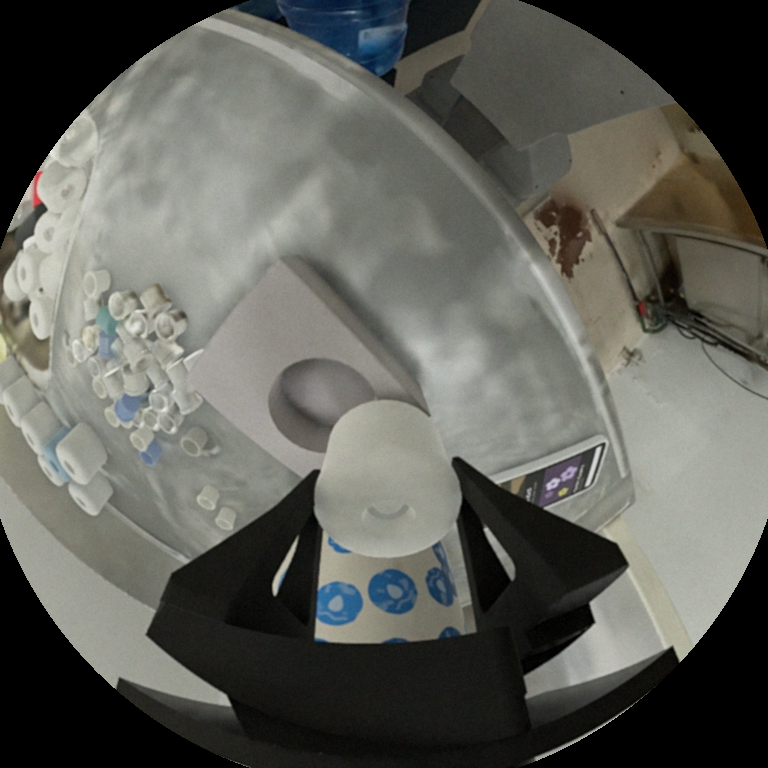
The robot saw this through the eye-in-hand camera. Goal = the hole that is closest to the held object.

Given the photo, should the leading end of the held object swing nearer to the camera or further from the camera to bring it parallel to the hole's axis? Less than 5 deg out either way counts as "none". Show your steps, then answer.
Leading end at [384, 452]
30 mm back along its center line: [387, 490]
If it were straight, that would be at [388, 497]
The difference has a component of 6.6 px nearer to the camera
At about 1.53 px/mm, that's 6.6 / 1.53 = 4.3 mm
Its back end leans asin(4.3 / 30) = 8° that way, so its leading end points further from the camera
Answer: nearer
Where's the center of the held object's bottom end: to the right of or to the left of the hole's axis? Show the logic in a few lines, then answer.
Leading end at [384, 452], hole at [322, 410]
Gap along the axis ≈ 15.2 mm
Pushed straight in, it lands at [383, 434]
Its miss has a component of 63.0 px to the right
Scale that way ≈ 1.87 px/mm
Offset = 63.0 / 1.87 = 33.7 mm
Answer: right
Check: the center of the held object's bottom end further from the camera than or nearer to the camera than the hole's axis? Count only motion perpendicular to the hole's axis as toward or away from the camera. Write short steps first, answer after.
Leading end at [384, 452], hole at [322, 410]
Gap along the axis ≈ 15.2 mm
Pushed straight in, it lands at [383, 434]
Its miss has a component of 18.8 px further from the camera
Scale that way ≈ 1.52 px/mm
Offset = 18.8 / 1.52 = 12.4 mm
Answer: further
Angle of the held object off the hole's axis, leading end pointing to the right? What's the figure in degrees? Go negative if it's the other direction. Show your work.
Leading end at [384, 452]
30 mm back along its center line: [387, 490]
If it were straight, that would be at [388, 497]
The difference has a component of 2.9 px to the left
At about 2.36 px/mm, that's 2.9 / 2.36 = 1.2 mm
Its back end leans asin(1.2 / 30) = 2° that way, so its leading end points to the right
Answer: 2
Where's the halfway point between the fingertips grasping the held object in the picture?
[386, 474]
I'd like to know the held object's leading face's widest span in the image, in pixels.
112 px
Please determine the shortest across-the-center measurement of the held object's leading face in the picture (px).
94 px
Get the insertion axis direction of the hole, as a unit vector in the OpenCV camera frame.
[-0.05, -0.46, 0.89]
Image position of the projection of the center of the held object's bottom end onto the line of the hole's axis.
[317, 427]
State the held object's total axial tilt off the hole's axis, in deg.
9 deg
